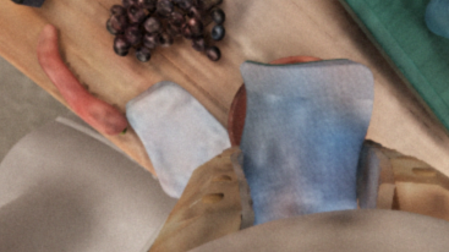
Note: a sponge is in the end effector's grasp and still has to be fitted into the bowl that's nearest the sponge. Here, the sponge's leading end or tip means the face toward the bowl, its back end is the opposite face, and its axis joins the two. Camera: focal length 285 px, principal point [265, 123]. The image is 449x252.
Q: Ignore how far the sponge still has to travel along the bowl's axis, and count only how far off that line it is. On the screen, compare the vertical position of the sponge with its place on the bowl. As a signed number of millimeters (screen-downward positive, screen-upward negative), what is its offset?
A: -15 mm
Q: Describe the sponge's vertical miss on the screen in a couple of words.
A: Too far up
